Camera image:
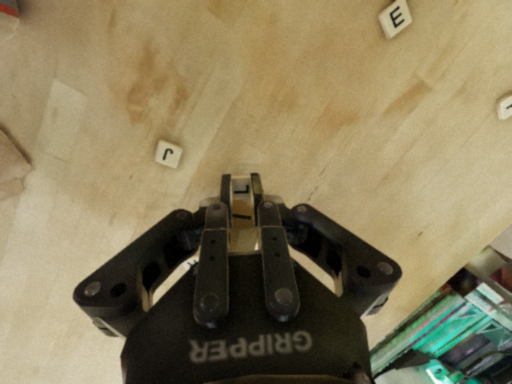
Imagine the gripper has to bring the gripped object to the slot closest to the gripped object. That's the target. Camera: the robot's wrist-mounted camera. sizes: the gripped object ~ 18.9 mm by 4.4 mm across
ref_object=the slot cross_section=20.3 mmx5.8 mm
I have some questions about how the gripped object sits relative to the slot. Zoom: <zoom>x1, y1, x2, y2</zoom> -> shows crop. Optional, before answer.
<zoom>180, 150, 280, 250</zoom>
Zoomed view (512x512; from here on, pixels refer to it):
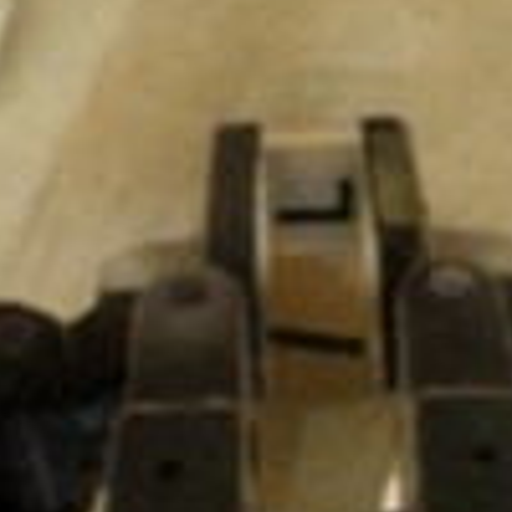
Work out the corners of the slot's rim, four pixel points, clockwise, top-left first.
[238, 321], [366, 339], [369, 358], [237, 339]
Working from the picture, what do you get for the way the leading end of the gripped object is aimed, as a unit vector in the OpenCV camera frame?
[0.00, 0.87, 0.49]
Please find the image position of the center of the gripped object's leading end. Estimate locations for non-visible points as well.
[317, 248]
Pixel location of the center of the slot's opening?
[303, 339]
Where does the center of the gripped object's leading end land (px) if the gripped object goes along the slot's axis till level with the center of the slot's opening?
[301, 321]
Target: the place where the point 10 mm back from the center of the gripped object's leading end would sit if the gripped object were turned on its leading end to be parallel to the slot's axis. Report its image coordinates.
[330, 189]
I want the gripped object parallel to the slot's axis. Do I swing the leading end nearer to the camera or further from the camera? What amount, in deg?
8° nearer
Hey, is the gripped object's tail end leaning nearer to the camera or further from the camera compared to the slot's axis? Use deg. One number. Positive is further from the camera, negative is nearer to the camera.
-8
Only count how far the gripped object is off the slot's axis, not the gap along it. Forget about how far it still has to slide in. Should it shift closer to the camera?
Yes
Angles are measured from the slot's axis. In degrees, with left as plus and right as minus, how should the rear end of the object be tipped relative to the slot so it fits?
-12°
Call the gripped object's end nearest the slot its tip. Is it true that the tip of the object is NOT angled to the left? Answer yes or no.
yes
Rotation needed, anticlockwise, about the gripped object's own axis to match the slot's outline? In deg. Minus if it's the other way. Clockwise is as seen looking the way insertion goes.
2
